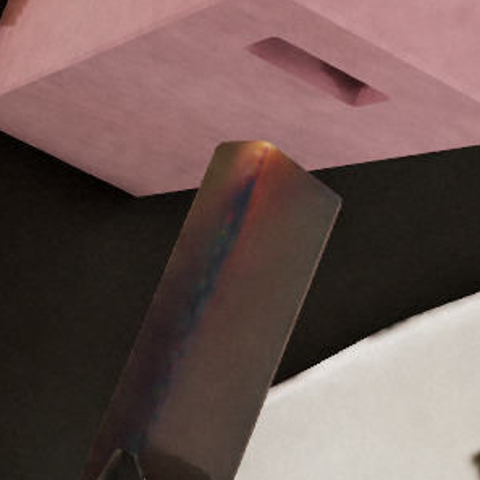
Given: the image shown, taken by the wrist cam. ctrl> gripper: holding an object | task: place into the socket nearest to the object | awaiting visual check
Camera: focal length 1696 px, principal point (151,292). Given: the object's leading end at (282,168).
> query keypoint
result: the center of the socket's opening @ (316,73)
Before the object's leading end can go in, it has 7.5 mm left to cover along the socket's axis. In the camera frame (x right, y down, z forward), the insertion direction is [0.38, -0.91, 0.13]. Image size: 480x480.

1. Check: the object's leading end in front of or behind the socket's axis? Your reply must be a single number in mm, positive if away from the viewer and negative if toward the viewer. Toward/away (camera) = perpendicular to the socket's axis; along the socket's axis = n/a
+3

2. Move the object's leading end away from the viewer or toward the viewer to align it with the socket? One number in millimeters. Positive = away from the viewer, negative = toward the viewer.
-3

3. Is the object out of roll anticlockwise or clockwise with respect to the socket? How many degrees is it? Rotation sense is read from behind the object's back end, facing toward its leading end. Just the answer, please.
18° clockwise

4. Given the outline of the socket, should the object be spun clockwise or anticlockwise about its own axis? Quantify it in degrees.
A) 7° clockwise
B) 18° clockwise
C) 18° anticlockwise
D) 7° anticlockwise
C

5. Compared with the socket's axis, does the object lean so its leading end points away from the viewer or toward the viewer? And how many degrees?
7° away

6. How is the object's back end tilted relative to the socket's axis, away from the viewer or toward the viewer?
toward

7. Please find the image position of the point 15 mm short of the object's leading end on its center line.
(215,335)

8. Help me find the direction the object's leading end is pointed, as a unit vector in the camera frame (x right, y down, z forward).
[0.37, -0.90, 0.25]

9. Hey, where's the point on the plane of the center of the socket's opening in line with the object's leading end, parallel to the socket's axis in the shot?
(316,85)

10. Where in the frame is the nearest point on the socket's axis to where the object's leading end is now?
(281,158)

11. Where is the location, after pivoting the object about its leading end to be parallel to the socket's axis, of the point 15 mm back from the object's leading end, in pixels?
(212,338)

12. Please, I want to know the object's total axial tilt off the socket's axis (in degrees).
7
